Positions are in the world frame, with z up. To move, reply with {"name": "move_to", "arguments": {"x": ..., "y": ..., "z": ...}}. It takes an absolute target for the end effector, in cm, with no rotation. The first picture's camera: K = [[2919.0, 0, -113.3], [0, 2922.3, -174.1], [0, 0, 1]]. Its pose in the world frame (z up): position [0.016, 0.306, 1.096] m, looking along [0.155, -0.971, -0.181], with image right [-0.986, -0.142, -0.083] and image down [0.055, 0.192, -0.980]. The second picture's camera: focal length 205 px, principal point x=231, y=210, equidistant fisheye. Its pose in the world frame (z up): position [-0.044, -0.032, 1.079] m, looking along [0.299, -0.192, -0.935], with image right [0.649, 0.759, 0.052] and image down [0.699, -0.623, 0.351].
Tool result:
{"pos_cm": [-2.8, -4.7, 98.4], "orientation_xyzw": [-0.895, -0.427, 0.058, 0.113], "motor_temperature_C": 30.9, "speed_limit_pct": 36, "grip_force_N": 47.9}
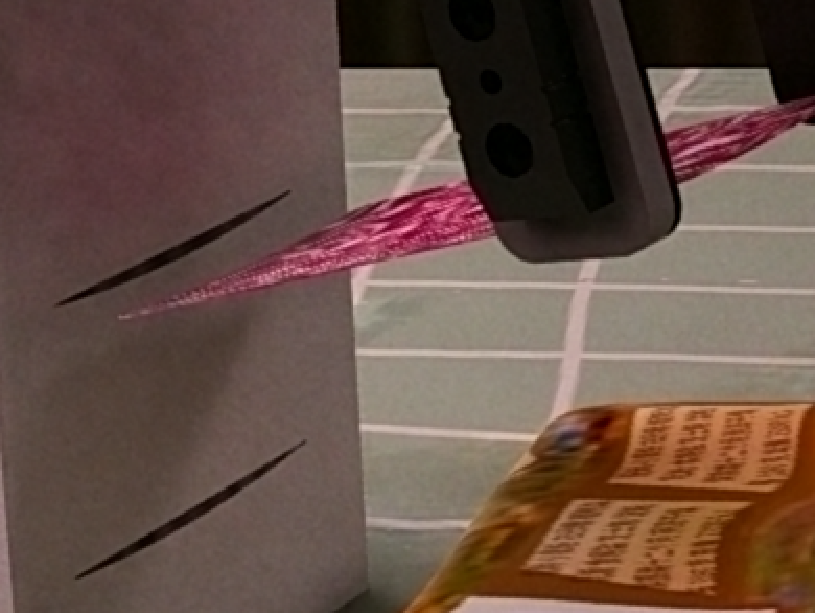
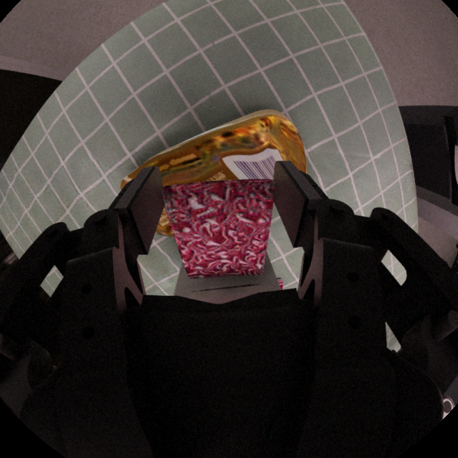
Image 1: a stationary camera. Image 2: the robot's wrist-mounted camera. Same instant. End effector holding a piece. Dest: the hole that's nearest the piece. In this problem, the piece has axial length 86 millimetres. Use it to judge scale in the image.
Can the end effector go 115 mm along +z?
{"name": "move_to", "arguments": {"x": -2.8, "y": -4.7, "z": 109.9}}
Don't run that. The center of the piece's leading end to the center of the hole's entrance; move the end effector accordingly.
{"name": "move_to", "arguments": {"x": -1.9, "y": -5.4, "z": 98.4}}
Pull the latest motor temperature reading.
30.9 C
